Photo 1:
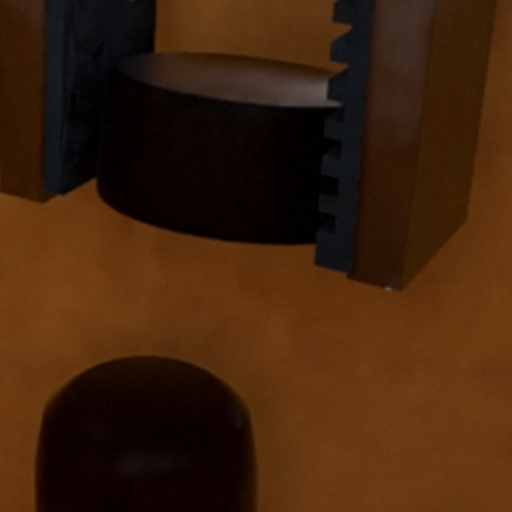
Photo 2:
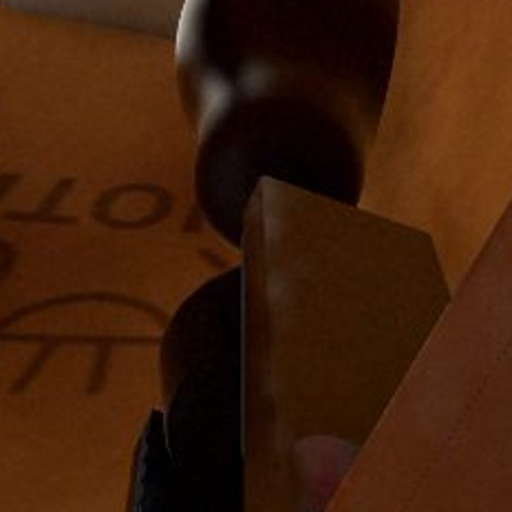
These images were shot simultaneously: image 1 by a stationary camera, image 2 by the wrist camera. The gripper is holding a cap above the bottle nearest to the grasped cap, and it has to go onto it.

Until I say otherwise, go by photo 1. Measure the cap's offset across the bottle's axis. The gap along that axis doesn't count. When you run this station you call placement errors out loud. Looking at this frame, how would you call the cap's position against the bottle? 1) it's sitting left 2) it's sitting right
2

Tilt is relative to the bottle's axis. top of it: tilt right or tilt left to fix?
left

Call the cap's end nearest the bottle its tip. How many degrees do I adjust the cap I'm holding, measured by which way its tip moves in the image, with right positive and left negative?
6°

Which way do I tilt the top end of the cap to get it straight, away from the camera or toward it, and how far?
Toward the camera, 12 degrees

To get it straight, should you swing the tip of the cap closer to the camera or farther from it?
farther

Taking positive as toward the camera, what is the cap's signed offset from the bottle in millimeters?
-1.1 mm
